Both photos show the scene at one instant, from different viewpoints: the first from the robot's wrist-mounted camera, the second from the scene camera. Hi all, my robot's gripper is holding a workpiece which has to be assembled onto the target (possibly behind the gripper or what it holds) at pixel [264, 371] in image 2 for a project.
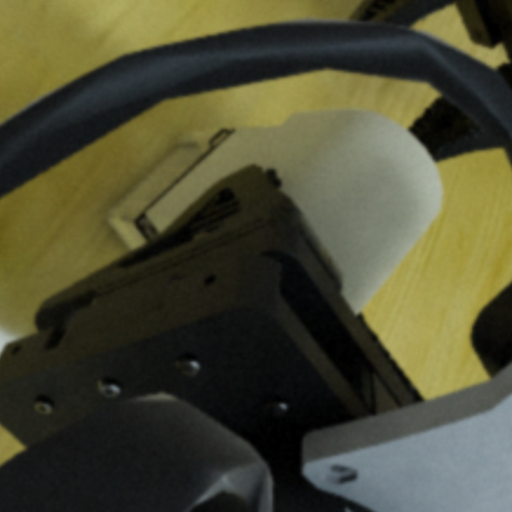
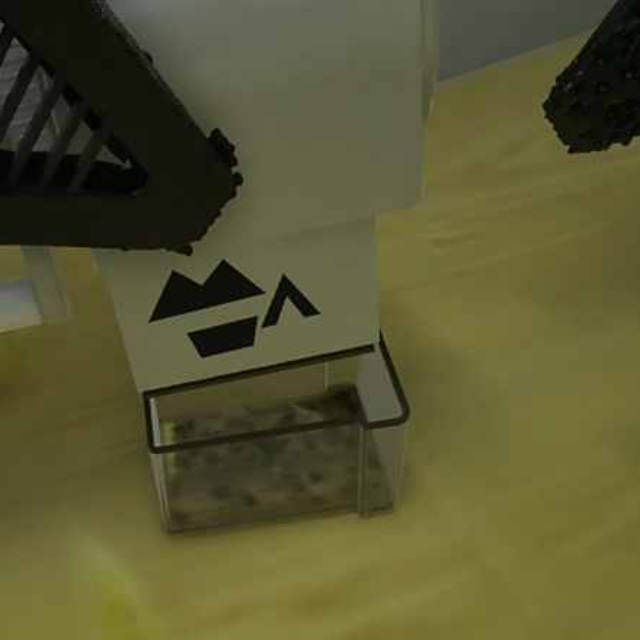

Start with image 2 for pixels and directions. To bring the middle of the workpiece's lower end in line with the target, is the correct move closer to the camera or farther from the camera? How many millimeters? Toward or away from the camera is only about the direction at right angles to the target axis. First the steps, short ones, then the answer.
Image 2: leading end at (242, 307), target at (264, 371)
Image 1: leading end at (225, 217), target at (212, 214)
Let g be the gap along the axis, d the offset away from image 2's camera, and s the offset to the right in image 2
s ≈ -3.5 mm
In image 2 it looks 14.1 mm out along the axis: 0.78 g + 0.63 d + 0.01 s = 14.1
In image 1 it looks 5.0 mm out along the axis: 0.55 g - 0.58 d + 0.6 s = 5.0
Solving: g = 15.9 mm, d = 2.8 mm
Final answer: Closer, 2.8 mm

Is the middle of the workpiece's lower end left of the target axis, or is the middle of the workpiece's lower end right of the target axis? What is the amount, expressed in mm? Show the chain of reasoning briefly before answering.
Leading end at (242, 307), target at (264, 371)
Gap along the axis ≈ 15.8 mm
Pushed straight on, it lands at (248, 365)
Its miss has a component of 15.2 px left
Scale that way ≈ 4.41 px/mm
Offset = 15.2 / 4.41 = 3.4 mm
Final answer: Left, 3.4 mm

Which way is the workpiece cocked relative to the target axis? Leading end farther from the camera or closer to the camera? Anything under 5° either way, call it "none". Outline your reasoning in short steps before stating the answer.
If it were straight, the workpiece would be seen about 55° from end-on
It's seen about 55° from end-on
Its tail end leans 55 - 55 = 0°
Final answer: none

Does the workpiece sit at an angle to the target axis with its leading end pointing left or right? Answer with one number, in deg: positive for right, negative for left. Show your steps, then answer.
Leading end at (242, 307)
50 mm back along its center line: (205, 75)
If it were straight, that would be at (219, 73)
The difference has a component of 13.6 px left
At about 5.62 px/mm, that's 13.6 / 5.62 = 2.4 mm
Its tail end leans asin(2.4 / 50) = 3° that way, so its leading end points right
Final answer: 3
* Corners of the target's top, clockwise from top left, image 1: (128, 217), (227, 124), (284, 211), (197, 305)
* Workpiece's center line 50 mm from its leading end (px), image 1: (311, 233)
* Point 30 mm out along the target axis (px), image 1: (258, 221)
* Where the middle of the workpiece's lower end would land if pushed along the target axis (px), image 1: (203, 214)

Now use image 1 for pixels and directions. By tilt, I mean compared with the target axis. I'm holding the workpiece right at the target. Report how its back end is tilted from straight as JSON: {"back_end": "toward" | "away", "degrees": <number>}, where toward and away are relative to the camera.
{"back_end": "toward", "degrees": 2}

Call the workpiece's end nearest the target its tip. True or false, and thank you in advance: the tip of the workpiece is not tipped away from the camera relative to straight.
False
